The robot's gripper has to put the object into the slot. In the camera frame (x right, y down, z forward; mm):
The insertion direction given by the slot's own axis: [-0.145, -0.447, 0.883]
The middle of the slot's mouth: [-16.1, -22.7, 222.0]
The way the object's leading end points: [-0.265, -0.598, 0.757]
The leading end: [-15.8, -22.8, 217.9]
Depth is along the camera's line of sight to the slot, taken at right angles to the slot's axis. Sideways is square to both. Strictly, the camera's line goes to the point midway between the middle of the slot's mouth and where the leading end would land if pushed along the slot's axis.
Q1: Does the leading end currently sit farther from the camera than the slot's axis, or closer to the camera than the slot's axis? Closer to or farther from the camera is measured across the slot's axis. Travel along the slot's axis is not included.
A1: Closer
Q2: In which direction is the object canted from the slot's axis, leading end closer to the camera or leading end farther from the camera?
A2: Closer
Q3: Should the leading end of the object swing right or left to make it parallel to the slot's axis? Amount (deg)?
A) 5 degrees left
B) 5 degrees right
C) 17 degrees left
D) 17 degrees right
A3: B
